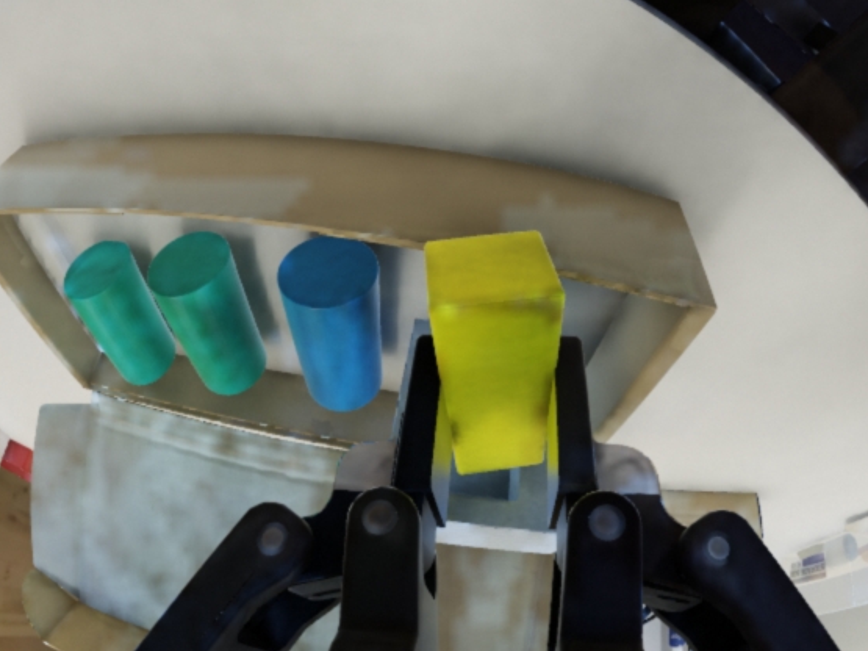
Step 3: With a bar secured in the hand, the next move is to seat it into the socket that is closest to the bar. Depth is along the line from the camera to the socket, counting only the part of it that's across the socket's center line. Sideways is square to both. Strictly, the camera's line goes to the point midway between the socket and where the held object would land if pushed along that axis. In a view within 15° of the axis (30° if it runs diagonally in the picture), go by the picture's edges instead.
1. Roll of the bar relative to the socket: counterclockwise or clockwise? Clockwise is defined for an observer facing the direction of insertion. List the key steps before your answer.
Across its leading end, its midline runs from [453, 444] to [536, 432]
Matched to the socket, that would run from [453, 436] to [537, 439]
So it's rolled about 12° counterclockwise
Final answer: counterclockwise

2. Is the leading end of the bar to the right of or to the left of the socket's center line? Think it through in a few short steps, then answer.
Leading end at [495, 438], socket at [475, 456]
Gap along the axis ≈ 13.9 mm
Pushed straight in, it lands at [487, 456]
Its miss has a component of 10.6 px right
Scale that way ≈ 3.26 px/mm
Offset = 10.6 / 3.26 = 3.3 mm
Final answer: right

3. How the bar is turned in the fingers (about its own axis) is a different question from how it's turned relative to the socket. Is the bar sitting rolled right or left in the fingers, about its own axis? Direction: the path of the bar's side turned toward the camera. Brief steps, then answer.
Across its leading end, its midline runs from [453, 444] to [536, 432]
Square in the fingers, that would run from [453, 437] to [537, 438]
So it's rolled about 11° right
Final answer: right

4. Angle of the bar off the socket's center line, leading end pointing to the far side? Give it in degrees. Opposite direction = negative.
-2

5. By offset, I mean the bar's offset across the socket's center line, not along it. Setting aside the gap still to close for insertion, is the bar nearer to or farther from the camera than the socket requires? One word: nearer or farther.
farther

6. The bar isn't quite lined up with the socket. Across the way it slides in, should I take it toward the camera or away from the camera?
toward

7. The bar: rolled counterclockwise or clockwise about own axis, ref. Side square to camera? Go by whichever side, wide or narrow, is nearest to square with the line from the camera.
counterclockwise
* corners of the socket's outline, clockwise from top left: [435, 413], [521, 426], [518, 501], [424, 489]
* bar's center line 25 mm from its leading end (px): [493, 383]
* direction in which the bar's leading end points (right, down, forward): [0.02, 0.64, 0.76]
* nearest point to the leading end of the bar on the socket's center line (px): [482, 438]
